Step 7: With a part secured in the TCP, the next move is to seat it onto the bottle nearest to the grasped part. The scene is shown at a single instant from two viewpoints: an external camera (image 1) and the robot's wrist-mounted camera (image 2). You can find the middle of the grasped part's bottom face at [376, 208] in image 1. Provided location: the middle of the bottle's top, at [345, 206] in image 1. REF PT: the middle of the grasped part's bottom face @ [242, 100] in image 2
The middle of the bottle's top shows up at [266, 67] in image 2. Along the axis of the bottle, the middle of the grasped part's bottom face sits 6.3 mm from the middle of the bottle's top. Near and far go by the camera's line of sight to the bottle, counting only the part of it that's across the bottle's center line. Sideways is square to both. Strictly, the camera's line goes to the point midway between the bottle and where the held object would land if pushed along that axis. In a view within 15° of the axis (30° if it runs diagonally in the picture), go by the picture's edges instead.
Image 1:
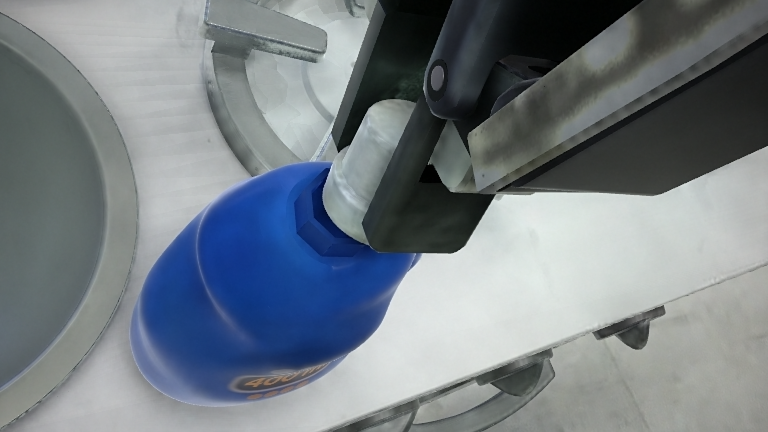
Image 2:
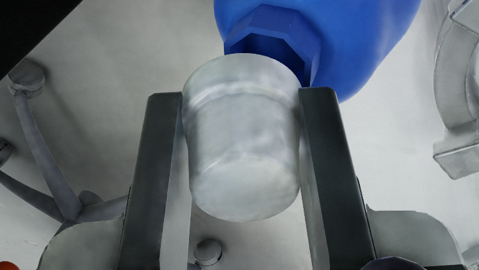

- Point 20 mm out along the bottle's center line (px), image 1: [379, 168]
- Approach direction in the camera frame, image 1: [-0.39, 0.38, 0.84]
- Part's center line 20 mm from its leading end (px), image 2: [245, 177]
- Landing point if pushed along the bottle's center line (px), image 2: [252, 81]
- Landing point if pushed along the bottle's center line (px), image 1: [365, 219]

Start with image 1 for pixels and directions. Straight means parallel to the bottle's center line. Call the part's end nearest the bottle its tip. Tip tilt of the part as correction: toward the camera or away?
As correction, the tip should be tilted 16° away from the camera.

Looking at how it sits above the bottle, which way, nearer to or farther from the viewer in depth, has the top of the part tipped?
Away from the viewer

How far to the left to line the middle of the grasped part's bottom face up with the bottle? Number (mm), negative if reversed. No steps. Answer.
+5.4

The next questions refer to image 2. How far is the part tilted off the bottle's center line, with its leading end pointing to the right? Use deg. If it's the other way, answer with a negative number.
-20

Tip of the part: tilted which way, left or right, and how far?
20° to the left
